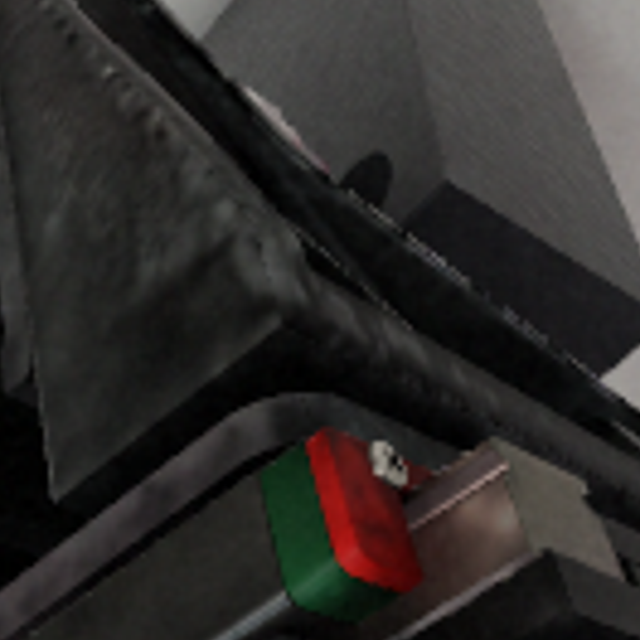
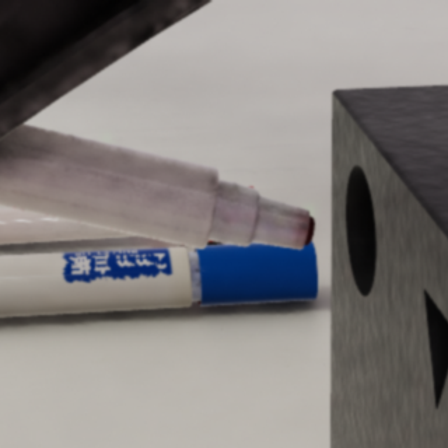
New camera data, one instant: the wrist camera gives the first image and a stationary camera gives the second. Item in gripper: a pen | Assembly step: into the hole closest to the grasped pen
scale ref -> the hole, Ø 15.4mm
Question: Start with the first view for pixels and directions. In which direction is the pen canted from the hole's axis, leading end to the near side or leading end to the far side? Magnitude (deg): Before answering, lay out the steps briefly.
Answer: If it were straight, the pen would be seen about 67° from end-on
It's seen about 51° from end-on
Its back end leans 67 - 51 = 16° to the near side, so its leading end points to the far side
Answer: Far side, 16°

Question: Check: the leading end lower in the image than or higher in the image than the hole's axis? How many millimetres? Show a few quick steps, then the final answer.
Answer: Leading end at (322, 180), hole at (354, 203)
Gap along the axis ≈ 5.8 mm
Pushed straight in, it lands at (356, 201)
Its miss has a component of 3.4 px toward the top of the picture
Scale that way ≈ 7.57 px/mm
Offset = 3.4 / 7.57 = 0.4 mm
Answer: Higher, 0.4 mm
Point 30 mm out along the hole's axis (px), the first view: (166, 90)
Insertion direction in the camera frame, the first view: [0.81, 0.49, 0.33]
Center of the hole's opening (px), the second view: (360, 231)
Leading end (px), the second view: (313, 231)
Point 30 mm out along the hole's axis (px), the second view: (112, 246)
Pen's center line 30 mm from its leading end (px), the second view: (63, 176)
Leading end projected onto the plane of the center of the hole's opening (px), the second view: (359, 229)
